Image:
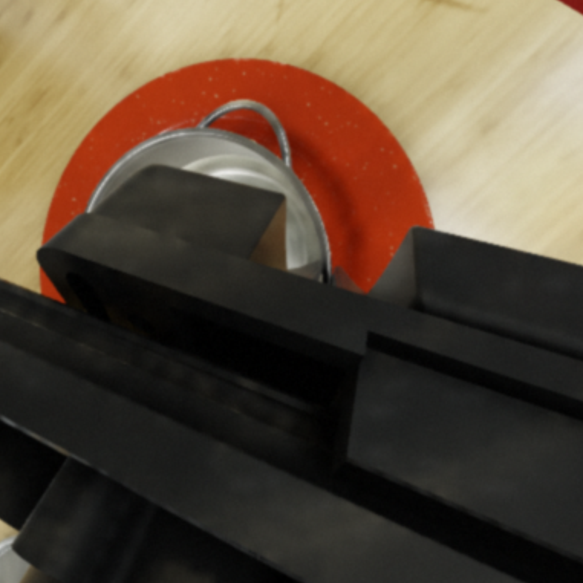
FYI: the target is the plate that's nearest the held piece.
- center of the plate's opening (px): [208, 257]
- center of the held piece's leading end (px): [232, 255]
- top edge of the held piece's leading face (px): [230, 170]
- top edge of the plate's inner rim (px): [212, 69]
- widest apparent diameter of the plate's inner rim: 408 px
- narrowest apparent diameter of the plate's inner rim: 379 px
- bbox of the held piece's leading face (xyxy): [158, 171, 318, 340]
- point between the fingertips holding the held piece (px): [326, 270]
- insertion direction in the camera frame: [0.25, 0.11, 0.96]
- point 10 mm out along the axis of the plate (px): [201, 257]
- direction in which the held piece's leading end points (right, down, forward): [0.29, 0.01, 0.96]
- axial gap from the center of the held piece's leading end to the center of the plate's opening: 5.0 mm
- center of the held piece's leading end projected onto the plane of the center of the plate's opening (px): [234, 255]
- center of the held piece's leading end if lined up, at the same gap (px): [205, 257]
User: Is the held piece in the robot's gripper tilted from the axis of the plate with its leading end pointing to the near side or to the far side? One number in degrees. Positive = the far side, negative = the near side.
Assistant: -2.0
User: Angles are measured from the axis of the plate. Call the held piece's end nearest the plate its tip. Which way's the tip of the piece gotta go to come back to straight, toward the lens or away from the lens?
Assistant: Away
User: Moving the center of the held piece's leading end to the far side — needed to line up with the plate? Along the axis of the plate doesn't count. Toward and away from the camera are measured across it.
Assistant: yes
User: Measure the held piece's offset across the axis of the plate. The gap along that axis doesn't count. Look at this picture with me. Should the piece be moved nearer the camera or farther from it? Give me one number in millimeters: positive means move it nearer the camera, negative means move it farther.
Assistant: -17.2 mm
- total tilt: 6.1 degrees
